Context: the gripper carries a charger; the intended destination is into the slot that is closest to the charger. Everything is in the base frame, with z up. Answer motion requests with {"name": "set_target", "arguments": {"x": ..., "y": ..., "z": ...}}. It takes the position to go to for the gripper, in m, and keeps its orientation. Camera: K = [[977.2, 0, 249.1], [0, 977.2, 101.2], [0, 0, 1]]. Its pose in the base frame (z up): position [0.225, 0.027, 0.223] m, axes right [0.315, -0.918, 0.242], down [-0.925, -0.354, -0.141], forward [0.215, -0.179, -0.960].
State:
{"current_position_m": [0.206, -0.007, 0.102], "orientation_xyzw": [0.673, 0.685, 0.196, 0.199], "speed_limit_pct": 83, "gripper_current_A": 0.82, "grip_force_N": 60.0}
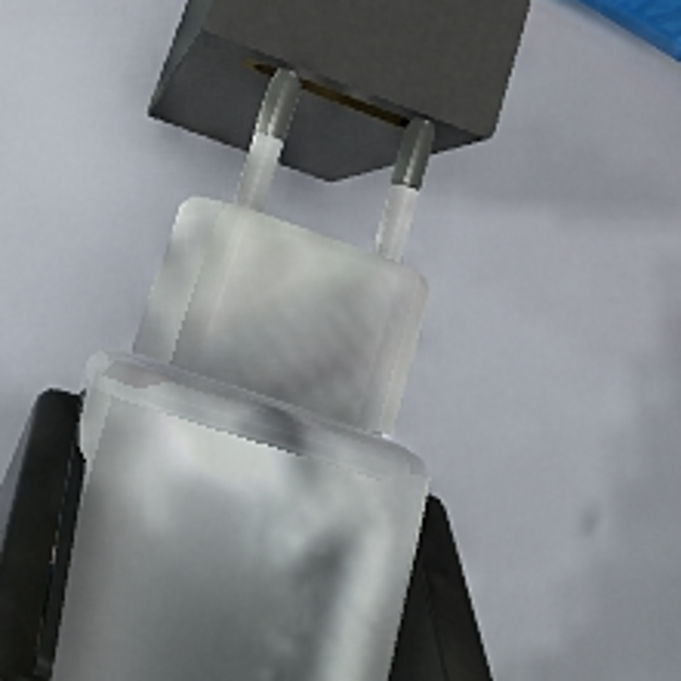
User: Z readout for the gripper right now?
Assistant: 0.102
